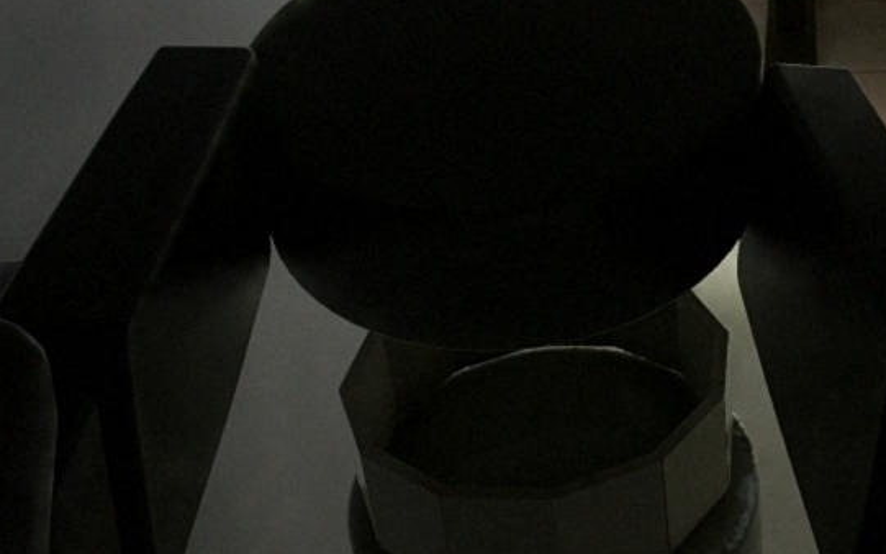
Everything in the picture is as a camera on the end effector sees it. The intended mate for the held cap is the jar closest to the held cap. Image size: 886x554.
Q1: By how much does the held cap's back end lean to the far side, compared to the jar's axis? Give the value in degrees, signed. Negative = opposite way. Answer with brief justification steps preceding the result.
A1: If it were straight, the held cap would be seen about 62° from end-on
It's seen about 51° from end-on
Its back end leans 62 - 51 = 11° to the near side, so its leading end points to the far side
Answer: -11

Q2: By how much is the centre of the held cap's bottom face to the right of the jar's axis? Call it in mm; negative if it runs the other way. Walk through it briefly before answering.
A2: Leading end at (515, 175), jar at (535, 360)
Gap along the axis ≈ 20.8 mm
Pushed straight on, it lands at (539, 360)
Its miss has a component of 4.2 px right
Scale that way ≈ 10.19 px/mm
Offset = 4.2 / 10.19 = 0.4 mm
Answer: 0.4
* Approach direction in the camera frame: [0.08, 0.90, 0.43]
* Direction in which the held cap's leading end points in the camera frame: [0.06, 0.80, 0.60]
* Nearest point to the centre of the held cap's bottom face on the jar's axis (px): (510, 175)
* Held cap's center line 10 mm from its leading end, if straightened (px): (502, 75)
